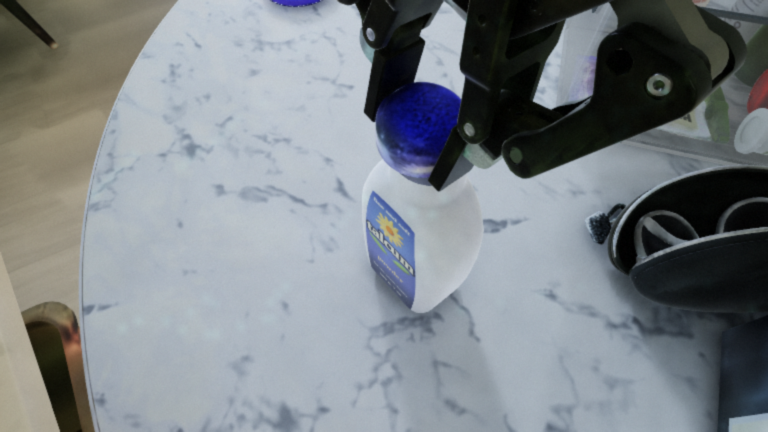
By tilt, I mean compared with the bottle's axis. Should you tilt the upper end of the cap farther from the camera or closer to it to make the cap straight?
farther
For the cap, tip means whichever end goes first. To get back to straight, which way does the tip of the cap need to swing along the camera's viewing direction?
Toward the camera
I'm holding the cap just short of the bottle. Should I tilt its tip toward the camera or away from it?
Toward the camera.
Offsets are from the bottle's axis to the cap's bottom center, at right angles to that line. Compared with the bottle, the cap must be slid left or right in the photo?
Right
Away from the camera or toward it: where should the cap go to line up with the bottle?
Toward it
